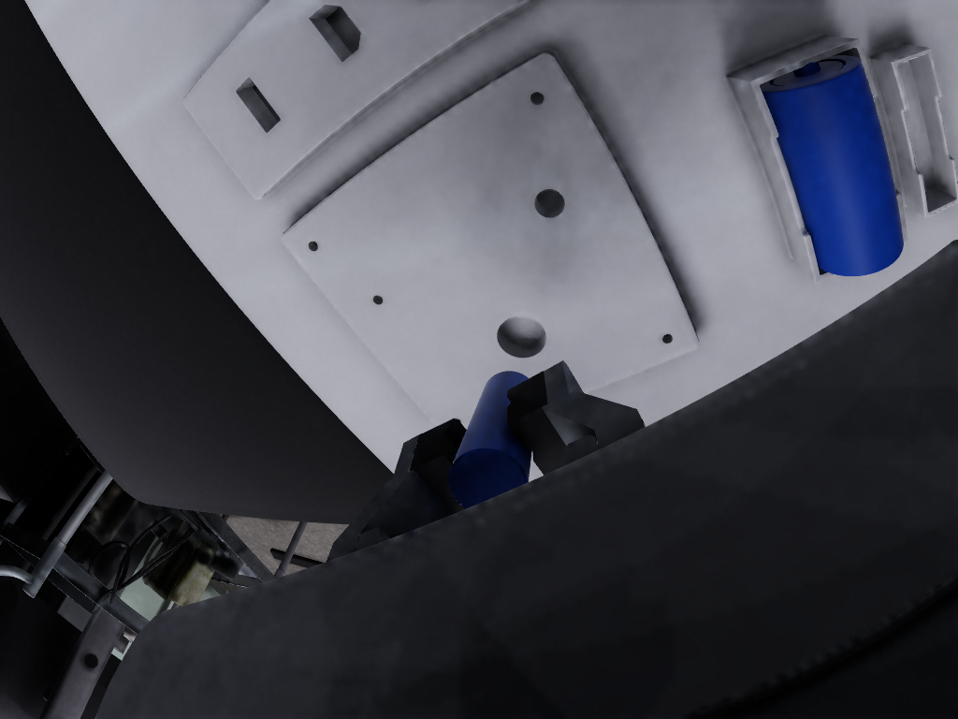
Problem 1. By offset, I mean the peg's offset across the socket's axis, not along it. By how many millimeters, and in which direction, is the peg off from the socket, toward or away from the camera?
1.7 mm toward the camera

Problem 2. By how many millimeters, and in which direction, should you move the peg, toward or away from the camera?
1.7 mm away from the camera

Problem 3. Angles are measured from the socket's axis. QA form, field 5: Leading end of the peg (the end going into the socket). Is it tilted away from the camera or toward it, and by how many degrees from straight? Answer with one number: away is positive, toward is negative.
19.2°

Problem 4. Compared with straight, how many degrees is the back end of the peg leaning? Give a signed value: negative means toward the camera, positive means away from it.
-19.2°

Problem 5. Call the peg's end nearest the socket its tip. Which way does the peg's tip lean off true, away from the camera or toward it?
Away
